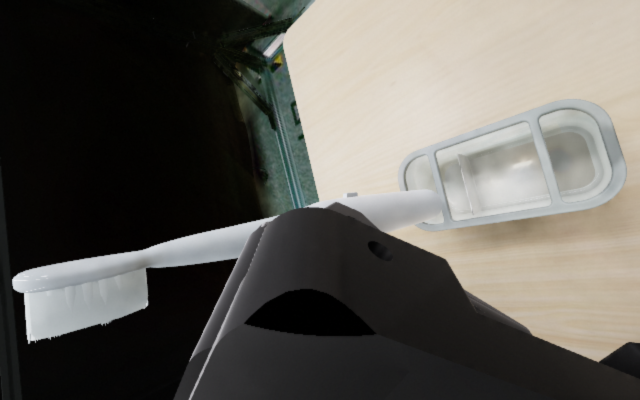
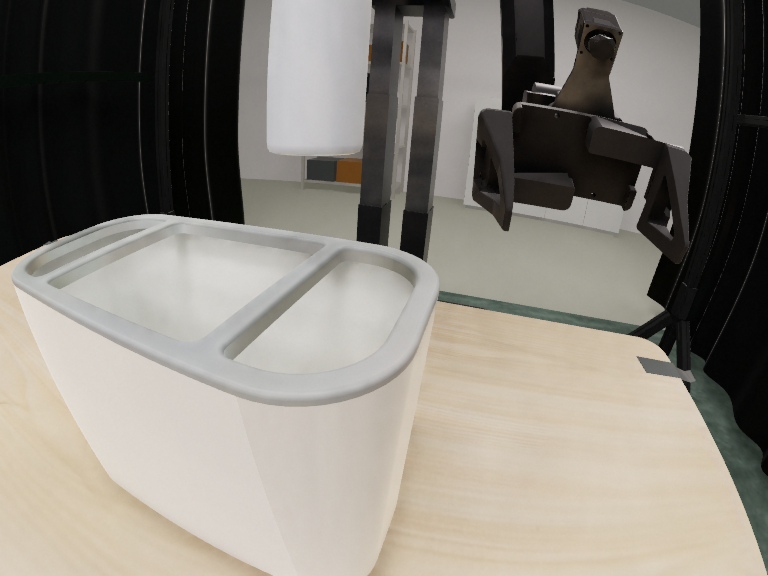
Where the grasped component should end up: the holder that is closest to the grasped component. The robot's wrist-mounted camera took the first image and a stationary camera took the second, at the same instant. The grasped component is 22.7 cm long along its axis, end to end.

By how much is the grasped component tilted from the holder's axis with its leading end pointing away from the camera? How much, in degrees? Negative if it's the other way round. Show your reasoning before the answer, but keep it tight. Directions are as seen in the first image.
If it were straight, the grasped component would be seen about 22° from end-on
It's seen about 21° from end-on
Its tail end leans 22 - 21 = 1° nearer to the camera, so its leading end points further from the camera
Answer: +1

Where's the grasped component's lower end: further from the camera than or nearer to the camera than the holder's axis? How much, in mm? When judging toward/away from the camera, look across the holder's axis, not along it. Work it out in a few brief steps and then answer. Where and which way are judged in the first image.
The first image: leading end at [427, 204], holder at [420, 191]
The second image: leading end at [314, 151], holder at [347, 294]
Let g be the gap along the axis, d the offset away from the first image's camera, and s the offset downward in the first image
s ≈ 11.9 mm
In the first image it looks -3.8 mm out along the axis: 0.38 g + 0.92 d - 0.05 s = -3.8
In the second image it looks 36.2 mm out along the axis: 0.89 g - 0.19 d + 0.41 s = 36.2
Solving: g = 31.7 mm, d = -16.6 mm
Answer: nearer, 16.6 mm

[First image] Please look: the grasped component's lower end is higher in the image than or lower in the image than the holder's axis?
lower

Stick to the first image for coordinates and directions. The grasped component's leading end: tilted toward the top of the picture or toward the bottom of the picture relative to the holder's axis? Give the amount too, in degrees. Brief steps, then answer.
Leading end at [427, 204]
50 mm back along its center line: [399, 209]
If it were straight, that would be at [399, 210]
The difference has a component of 0.5 px toward the top of the picture
At about 1.47 px/mm, that's 0.5 / 1.47 = 0.3 mm
Its tail end leans asin(0.3 / 50) = 0° that way
Answer: 0°
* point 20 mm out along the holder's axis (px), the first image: [411, 192]
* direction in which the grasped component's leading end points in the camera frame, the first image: [0.67, -0.06, 0.74]
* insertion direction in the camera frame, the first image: [0.67, -0.07, 0.74]
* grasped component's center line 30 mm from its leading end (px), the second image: [319, 38]
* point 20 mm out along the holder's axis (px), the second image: [350, 212]
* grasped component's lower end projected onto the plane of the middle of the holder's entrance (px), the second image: [312, 264]
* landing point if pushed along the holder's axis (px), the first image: [440, 201]

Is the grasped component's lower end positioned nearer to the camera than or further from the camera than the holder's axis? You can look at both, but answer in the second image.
further

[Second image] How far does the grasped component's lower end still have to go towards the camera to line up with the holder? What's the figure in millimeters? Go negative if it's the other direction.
+18.2
